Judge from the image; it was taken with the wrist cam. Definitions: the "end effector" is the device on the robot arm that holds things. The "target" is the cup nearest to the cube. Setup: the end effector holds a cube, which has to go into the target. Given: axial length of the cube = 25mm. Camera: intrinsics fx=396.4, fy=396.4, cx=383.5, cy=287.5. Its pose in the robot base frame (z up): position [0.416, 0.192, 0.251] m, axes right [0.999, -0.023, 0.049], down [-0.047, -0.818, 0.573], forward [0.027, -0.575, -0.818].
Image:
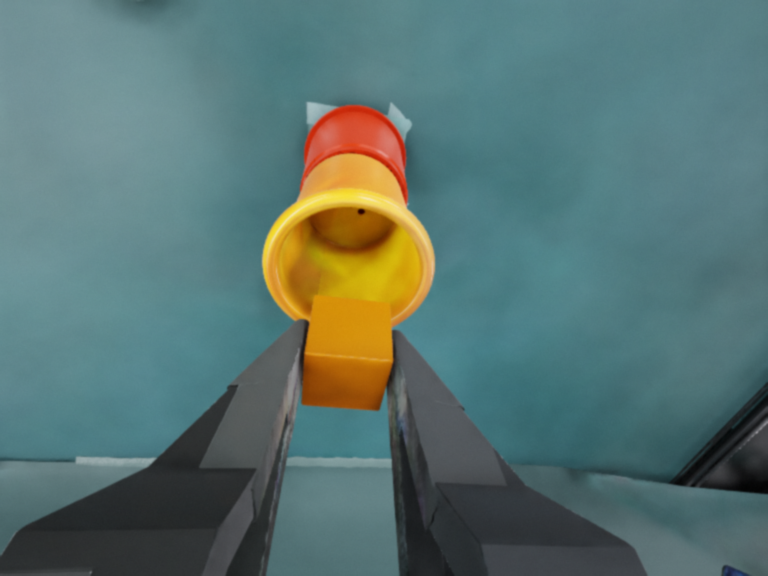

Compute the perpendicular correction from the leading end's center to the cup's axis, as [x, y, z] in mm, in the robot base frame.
[0.9, 12.6, 0.0]
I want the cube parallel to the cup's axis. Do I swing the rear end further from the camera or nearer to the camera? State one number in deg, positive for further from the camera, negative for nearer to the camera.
-4.7
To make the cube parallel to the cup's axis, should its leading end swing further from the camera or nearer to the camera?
Further
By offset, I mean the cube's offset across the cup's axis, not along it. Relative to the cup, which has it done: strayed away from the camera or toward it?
away
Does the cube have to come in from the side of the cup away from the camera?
Yes
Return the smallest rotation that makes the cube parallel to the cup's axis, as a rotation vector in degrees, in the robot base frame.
[-5, 2, 0]
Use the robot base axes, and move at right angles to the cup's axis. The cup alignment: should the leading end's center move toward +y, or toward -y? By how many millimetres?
+y, 13 mm
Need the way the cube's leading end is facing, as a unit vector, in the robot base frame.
[0.03, 0.08, -1.00]
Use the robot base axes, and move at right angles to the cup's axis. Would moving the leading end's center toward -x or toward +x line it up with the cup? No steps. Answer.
+x
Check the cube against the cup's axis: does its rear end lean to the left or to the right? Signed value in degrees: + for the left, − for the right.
1.0
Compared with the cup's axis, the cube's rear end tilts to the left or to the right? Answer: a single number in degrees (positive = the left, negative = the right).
1.0
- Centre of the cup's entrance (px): (349, 275)
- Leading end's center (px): (348, 324)
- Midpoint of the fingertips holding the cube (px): (347, 349)
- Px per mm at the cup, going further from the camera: 2.4
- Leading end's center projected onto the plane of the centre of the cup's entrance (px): (349, 305)
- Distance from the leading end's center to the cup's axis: 13 mm
